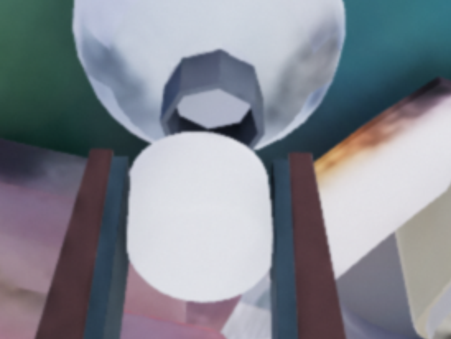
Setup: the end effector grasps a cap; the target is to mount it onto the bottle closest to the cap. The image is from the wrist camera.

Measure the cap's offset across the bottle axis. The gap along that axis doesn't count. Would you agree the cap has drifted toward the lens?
Yes
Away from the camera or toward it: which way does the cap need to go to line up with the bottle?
away
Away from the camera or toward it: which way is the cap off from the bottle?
toward
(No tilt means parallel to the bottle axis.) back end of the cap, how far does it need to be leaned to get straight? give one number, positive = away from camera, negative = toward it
-5°
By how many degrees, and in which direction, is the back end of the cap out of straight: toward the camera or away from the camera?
5°, away from the camera
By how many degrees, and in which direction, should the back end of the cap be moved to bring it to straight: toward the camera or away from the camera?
5°, toward the camera
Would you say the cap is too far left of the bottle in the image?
Yes
